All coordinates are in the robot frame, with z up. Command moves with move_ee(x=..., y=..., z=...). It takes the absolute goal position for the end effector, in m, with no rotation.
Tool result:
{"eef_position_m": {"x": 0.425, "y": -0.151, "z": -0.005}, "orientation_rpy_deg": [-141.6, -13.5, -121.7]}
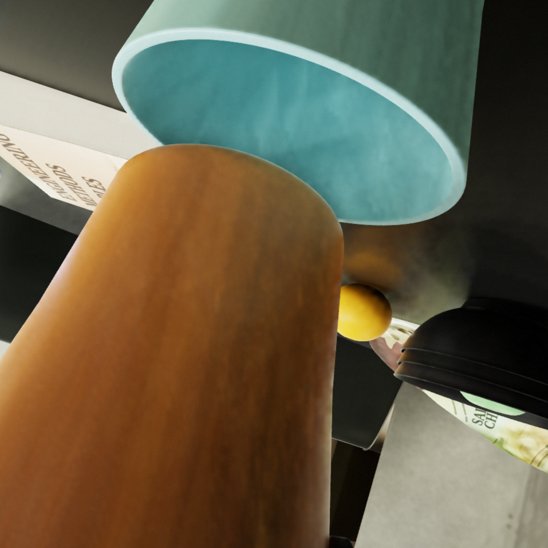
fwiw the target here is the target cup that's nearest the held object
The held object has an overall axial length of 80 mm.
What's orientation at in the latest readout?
[-141.6, -13.5, -121.7]

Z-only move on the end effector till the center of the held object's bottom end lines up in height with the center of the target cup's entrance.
move_ee(x=0.425, y=-0.151, z=-0.016)
